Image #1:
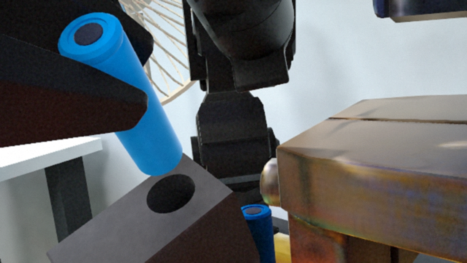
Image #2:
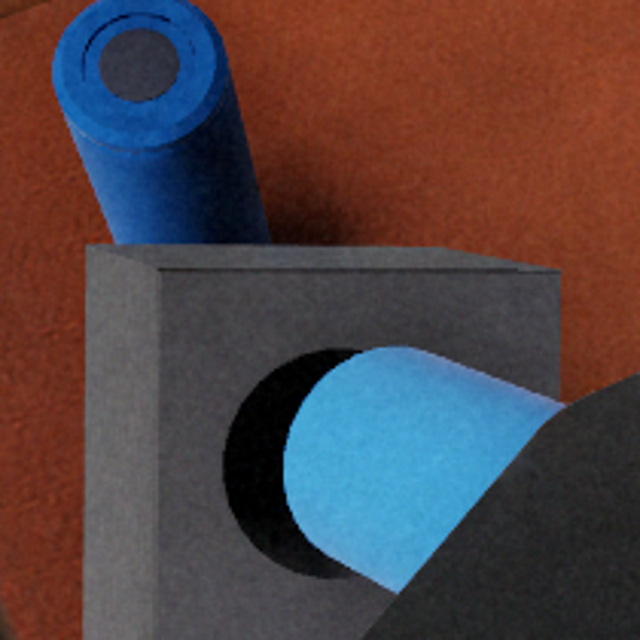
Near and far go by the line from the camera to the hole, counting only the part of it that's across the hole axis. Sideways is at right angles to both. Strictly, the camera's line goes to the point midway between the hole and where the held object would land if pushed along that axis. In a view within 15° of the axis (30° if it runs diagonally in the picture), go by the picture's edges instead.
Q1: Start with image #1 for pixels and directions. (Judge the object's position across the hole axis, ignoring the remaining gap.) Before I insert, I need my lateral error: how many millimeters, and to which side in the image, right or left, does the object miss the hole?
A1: 2.2 mm, right
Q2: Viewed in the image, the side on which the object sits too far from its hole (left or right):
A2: Right
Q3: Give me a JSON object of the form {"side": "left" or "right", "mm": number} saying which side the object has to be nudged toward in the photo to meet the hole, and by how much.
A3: {"side": "left", "mm": 2.2}
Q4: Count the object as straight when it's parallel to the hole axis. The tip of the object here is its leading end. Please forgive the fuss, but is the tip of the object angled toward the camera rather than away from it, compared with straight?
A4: No
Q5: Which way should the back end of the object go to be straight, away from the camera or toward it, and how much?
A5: Away from the camera, 15 degrees.
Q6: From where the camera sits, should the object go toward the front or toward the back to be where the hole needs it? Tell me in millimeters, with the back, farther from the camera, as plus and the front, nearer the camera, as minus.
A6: -1.3 mm
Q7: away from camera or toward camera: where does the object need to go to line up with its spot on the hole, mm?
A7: toward camera, 1.3 mm
